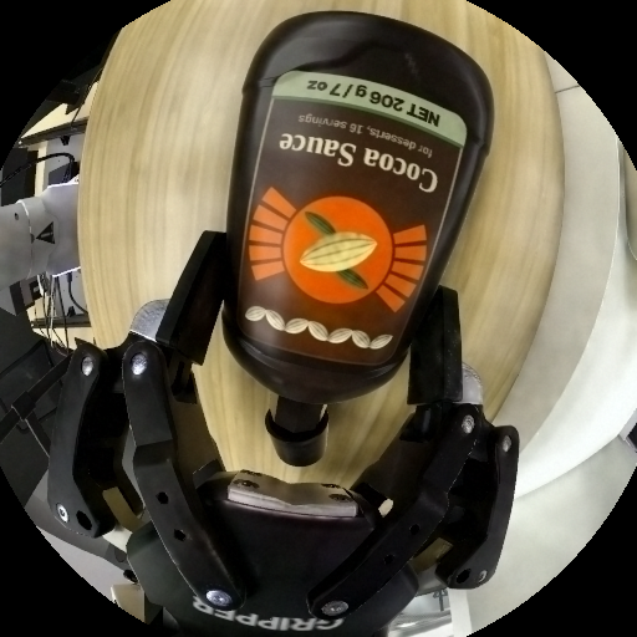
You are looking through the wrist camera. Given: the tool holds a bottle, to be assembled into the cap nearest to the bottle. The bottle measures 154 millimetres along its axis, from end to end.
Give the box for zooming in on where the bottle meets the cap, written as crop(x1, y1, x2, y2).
crop(190, 200, 440, 450)
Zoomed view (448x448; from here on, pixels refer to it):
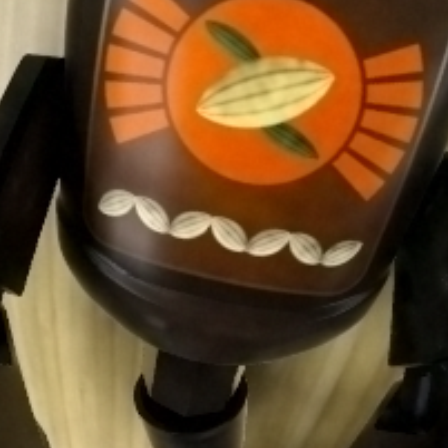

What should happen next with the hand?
Tilt the bottle's tail end 13.8° left and 5.3° away from the camera, pivoting on its leading end. Then push it straight in.

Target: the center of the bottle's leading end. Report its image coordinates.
(189, 377)

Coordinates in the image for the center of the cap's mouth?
(190, 388)

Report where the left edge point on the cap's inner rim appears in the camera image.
(139, 394)

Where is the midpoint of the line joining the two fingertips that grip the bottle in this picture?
(257, 97)

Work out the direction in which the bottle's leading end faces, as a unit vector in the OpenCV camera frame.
[-0.21, 0.86, 0.46]

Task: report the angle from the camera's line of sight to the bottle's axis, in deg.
39.9

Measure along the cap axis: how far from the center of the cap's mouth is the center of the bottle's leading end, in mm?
4.3 mm

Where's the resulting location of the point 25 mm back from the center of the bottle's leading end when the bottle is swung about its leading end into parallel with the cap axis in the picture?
(179, 304)

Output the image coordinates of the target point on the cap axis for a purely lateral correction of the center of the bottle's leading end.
(188, 377)

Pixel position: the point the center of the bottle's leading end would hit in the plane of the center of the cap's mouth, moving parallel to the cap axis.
(191, 388)
